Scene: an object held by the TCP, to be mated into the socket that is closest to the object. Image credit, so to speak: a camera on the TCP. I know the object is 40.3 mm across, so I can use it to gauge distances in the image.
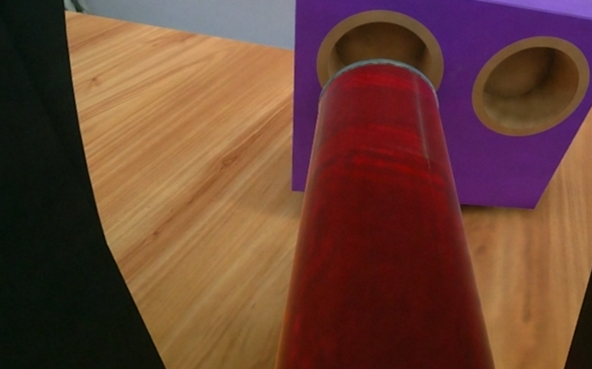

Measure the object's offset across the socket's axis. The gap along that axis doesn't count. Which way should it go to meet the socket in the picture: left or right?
Right
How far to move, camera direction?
1 mm toward the camera.
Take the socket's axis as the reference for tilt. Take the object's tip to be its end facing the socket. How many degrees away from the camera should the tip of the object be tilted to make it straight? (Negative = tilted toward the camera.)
4°
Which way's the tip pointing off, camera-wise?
Toward the camera.
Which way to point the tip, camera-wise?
Away from the camera.
